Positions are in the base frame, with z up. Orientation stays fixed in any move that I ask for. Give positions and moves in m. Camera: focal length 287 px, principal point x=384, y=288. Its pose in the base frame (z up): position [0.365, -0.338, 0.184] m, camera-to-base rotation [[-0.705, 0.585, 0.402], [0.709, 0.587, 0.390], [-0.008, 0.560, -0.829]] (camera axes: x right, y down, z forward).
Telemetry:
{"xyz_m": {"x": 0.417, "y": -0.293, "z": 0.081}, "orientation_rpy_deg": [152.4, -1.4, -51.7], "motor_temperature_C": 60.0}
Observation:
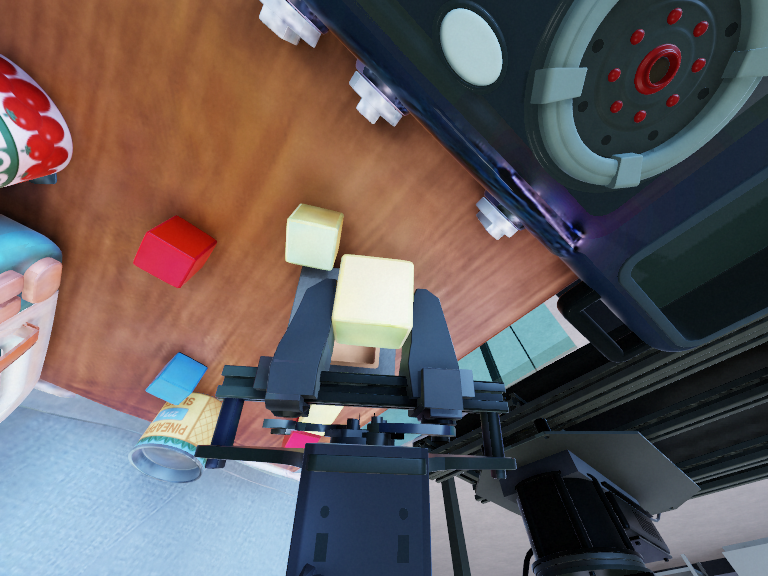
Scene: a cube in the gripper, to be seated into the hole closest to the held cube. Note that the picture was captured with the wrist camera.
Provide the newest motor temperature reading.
60.0 C
